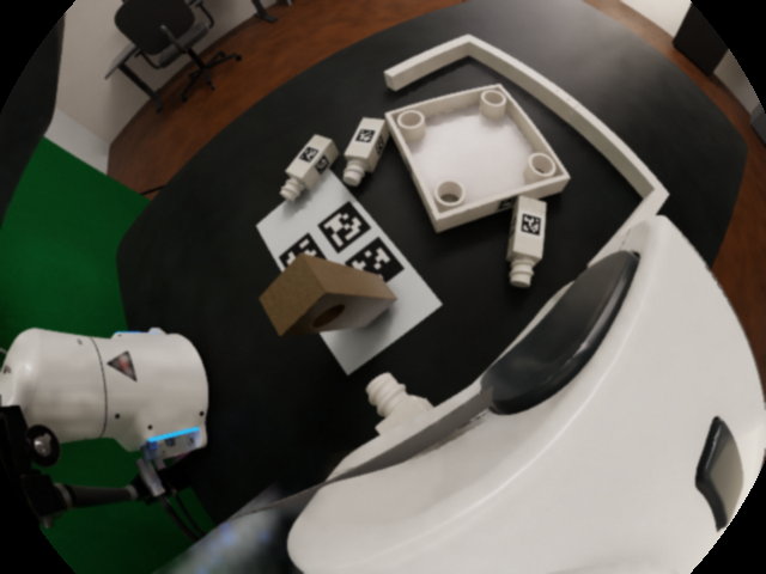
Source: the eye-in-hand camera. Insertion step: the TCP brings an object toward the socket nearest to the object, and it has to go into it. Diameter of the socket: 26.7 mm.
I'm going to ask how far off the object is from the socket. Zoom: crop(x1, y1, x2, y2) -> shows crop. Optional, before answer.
crop(260, 260, 420, 420)
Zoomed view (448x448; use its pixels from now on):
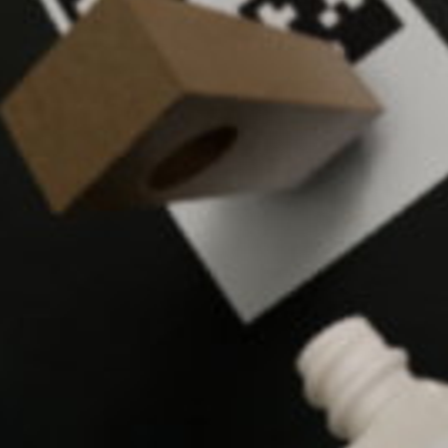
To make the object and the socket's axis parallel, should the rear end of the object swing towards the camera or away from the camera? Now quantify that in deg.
20° away
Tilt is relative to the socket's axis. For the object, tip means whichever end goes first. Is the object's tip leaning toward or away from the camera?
It's leaning away from the camera.
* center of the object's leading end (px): [331, 344]
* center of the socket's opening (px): [192, 159]
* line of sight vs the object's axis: 69°
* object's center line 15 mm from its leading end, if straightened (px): [369, 396]
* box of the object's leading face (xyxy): [295, 316, 365, 371]
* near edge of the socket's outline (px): [182, 144]
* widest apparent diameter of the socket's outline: 108 px
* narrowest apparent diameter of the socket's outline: 33 px
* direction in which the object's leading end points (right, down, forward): [-0.57, -0.58, 0.58]
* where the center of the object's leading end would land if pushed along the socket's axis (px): [200, 156]
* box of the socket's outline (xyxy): [145, 125, 237, 191]
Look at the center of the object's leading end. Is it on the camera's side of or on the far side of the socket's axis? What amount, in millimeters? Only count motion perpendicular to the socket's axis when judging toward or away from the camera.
Unclear from this view: probably between 5.0 mm to the camera's side and 7.0 mm to the far side. A closer look or another angle would help.
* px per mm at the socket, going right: 4.1
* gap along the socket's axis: 55.8 mm
